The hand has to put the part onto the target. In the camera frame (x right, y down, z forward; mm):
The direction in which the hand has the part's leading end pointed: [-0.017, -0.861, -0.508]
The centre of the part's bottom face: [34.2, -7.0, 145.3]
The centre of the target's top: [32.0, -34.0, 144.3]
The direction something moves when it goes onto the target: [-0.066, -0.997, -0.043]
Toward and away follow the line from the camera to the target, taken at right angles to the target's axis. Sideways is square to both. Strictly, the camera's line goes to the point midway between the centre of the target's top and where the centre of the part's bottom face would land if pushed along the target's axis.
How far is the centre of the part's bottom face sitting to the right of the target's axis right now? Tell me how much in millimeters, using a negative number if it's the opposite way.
0
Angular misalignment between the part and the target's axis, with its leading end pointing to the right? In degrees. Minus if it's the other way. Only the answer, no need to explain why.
8
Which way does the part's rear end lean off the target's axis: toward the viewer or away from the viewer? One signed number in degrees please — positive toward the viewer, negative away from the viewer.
-27
